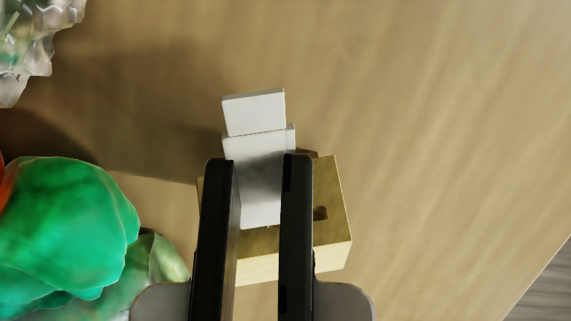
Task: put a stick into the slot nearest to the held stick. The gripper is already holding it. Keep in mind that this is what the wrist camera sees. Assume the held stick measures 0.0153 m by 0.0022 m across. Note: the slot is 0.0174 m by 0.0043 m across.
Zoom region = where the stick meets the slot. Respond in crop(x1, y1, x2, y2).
crop(190, 90, 380, 280)
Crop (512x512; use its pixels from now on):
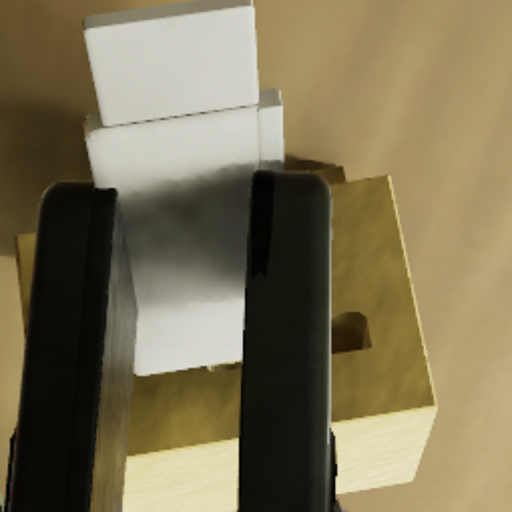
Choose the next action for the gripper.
Tilt the stick's back end 11° down in the image, pivoting on its leading end. Shift the stick 8 mm right and 3 mm up in the image. Then guide it straight in.
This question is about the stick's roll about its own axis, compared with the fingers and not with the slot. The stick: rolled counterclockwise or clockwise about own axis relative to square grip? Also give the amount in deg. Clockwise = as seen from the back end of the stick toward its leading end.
Counterclockwise, 11°
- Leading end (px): (208, 358)
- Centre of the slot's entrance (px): (286, 342)
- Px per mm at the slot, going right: 9.5
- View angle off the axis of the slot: 15°
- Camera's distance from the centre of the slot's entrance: 16.1 cm
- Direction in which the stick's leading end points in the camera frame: [0.02, 0.53, 0.85]
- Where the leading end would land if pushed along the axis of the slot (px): (212, 372)
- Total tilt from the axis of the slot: 11°
